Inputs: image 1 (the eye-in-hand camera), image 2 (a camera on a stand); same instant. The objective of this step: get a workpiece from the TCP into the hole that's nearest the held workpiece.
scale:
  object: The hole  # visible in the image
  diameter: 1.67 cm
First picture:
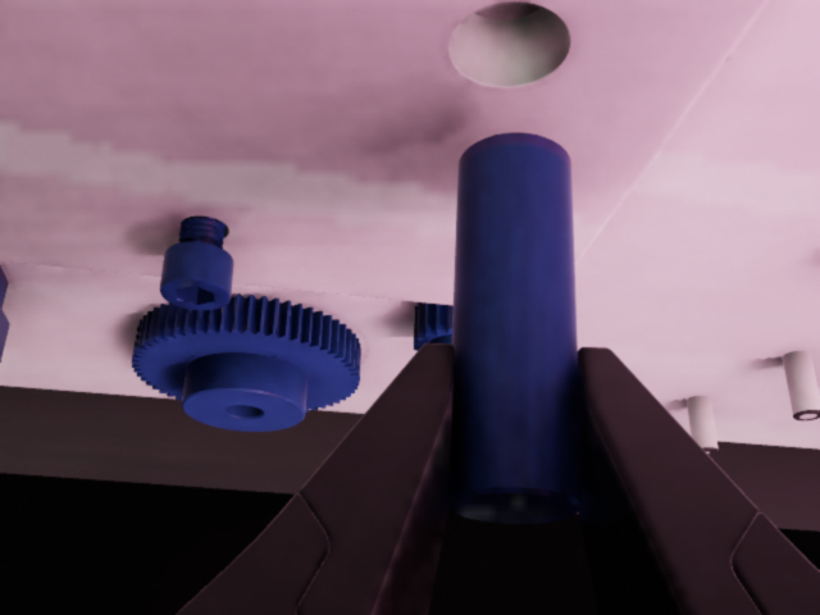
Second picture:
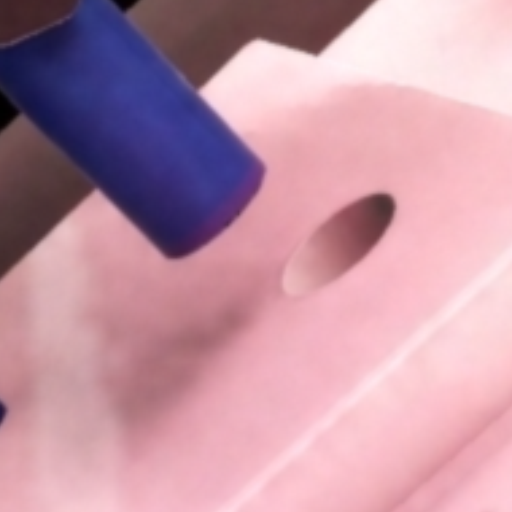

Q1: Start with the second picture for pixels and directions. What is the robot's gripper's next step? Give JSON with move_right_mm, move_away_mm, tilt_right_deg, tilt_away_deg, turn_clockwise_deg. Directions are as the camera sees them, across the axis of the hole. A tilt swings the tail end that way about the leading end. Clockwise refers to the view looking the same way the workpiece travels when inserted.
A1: {"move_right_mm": 8.0, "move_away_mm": 2.9, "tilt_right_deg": 1, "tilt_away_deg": -2, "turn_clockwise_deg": 0}
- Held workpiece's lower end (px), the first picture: (514, 164)
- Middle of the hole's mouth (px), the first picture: (509, 47)
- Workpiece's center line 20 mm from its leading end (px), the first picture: (515, 288)
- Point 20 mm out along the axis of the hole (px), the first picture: (514, 163)
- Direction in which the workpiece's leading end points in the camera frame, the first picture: [0.05, -0.90, 0.44]
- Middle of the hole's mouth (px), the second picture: (337, 242)
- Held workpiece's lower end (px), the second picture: (217, 213)
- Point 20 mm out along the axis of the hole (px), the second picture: (229, 125)
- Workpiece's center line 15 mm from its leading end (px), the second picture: (129, 122)
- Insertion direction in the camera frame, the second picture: [0.69, 0.69, 0.24]
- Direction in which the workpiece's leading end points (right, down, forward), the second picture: [0.70, 0.69, 0.20]
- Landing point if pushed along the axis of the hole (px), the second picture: (293, 293)
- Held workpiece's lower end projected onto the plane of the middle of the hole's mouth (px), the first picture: (510, 87)

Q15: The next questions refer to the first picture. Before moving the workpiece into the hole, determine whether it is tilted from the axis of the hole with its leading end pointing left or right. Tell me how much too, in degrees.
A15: 2° right

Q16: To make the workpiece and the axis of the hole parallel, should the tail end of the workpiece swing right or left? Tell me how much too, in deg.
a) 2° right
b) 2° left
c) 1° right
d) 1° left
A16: a
